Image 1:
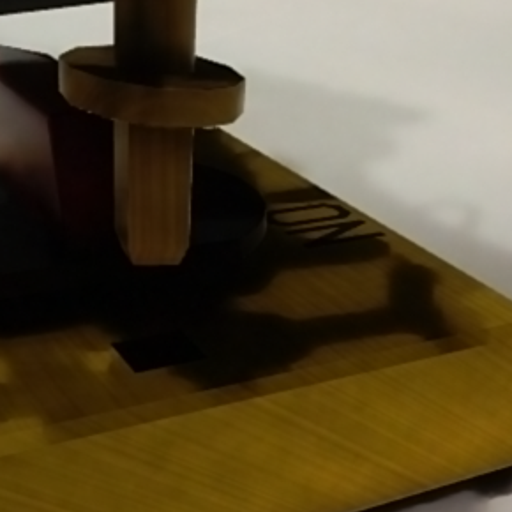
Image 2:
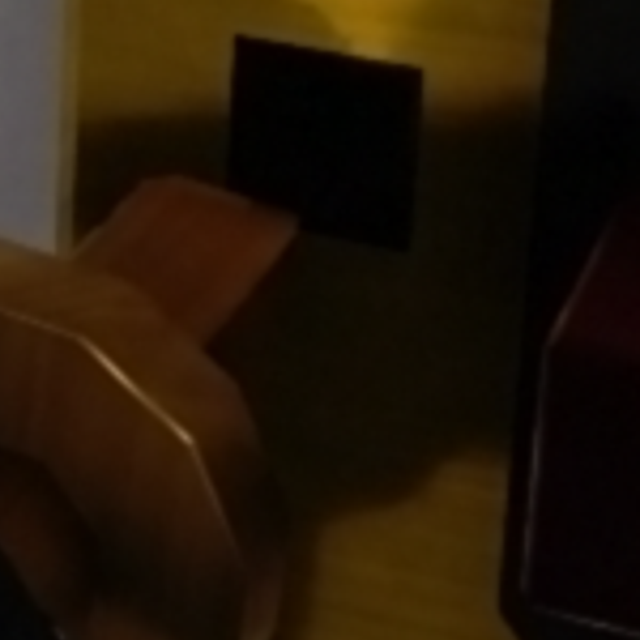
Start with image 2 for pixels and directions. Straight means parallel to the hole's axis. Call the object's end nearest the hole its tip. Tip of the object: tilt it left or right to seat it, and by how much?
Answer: Left by 2.9°
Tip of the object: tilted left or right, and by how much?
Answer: Right by 2.9°
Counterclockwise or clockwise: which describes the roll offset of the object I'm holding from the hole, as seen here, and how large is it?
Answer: Clockwise, 5.6°.
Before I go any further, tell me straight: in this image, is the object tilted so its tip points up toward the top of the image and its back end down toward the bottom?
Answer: Yes
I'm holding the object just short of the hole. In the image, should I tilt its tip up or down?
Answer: Down
